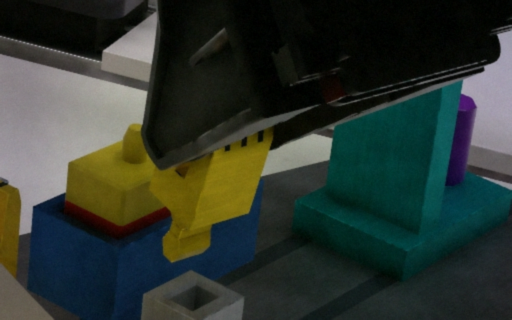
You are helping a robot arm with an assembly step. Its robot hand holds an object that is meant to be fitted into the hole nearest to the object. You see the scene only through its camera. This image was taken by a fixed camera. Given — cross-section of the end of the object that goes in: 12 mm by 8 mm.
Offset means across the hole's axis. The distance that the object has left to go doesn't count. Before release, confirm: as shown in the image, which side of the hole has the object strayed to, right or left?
Left
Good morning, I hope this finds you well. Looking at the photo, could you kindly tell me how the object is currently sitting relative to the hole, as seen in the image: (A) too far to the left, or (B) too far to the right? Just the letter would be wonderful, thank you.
A
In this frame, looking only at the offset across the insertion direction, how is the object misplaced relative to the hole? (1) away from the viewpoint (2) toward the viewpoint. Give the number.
2
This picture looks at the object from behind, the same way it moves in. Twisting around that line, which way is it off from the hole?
Clockwise.
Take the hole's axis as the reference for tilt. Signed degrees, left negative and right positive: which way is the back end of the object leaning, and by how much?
+8°
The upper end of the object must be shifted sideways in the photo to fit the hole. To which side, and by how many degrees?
Left, 8°
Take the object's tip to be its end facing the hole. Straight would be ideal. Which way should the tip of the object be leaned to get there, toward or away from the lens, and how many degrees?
Toward the lens, 9°
